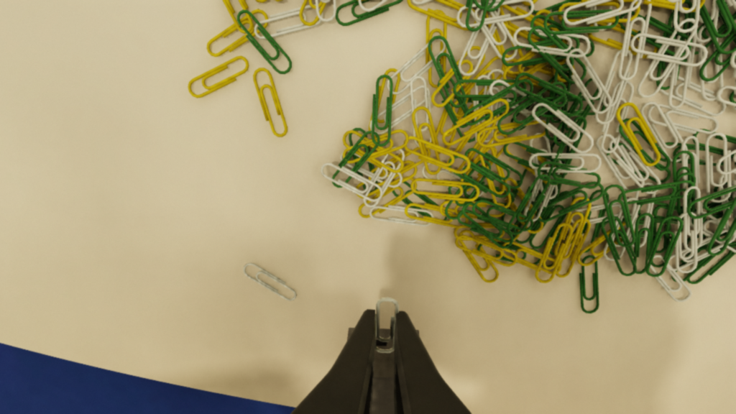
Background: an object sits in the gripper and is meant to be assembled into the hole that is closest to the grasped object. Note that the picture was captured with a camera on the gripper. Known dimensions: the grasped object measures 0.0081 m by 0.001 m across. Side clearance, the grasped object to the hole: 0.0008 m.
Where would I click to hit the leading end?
(384, 352)
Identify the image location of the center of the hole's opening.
(374, 342)
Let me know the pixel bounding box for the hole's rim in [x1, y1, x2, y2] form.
[361, 339, 387, 346]
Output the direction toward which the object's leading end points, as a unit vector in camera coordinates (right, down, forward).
[0.01, 0.81, 0.59]
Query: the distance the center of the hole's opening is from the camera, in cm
13.1 cm
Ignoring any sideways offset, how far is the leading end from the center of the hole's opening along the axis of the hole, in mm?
3 mm
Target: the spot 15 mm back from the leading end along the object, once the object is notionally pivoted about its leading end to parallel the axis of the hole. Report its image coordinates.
(384, 322)
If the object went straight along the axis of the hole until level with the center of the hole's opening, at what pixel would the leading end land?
(384, 358)
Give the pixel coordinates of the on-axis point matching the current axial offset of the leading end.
(374, 336)
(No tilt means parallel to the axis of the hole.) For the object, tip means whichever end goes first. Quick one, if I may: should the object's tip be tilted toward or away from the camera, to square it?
Toward
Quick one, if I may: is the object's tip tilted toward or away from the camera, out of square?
Away
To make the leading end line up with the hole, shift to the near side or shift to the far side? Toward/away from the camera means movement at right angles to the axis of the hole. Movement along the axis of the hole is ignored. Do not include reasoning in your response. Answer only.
Far side
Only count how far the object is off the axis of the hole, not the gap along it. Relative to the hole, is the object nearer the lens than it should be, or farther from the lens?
Nearer
